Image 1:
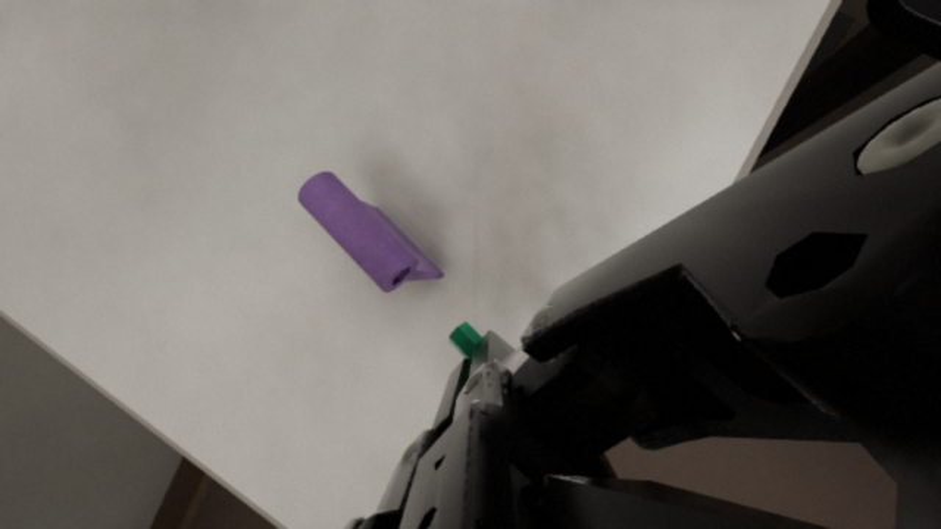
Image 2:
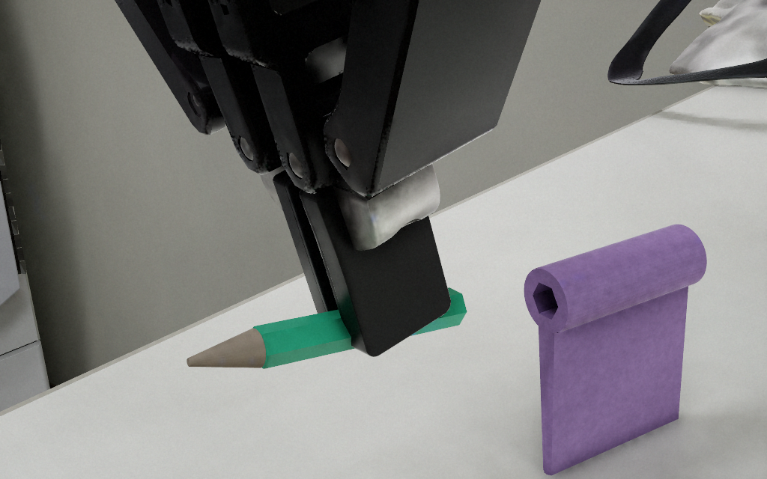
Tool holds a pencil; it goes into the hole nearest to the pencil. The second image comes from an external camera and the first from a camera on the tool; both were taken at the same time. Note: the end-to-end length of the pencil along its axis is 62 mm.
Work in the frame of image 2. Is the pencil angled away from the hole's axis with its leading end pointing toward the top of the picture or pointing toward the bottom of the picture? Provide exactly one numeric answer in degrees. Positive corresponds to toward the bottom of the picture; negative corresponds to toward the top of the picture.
5

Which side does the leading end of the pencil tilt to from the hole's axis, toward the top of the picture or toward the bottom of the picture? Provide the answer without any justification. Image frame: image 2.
Down

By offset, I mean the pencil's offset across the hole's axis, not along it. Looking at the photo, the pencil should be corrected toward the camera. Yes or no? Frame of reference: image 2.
No

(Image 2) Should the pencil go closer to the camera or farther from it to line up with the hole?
Farther

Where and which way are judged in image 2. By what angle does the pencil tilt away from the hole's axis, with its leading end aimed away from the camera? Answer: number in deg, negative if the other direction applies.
5

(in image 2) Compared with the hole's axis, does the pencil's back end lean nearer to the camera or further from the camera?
Nearer
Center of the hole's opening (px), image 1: (401, 276)
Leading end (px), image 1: (456, 330)
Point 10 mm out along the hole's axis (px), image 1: (421, 296)
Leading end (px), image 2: (456, 305)
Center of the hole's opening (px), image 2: (545, 300)
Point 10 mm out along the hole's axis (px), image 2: (511, 312)
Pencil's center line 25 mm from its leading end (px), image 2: (358, 326)
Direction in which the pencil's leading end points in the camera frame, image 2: [0.83, -0.13, 0.54]
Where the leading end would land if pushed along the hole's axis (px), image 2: (552, 274)
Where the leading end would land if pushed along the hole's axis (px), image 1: (397, 269)
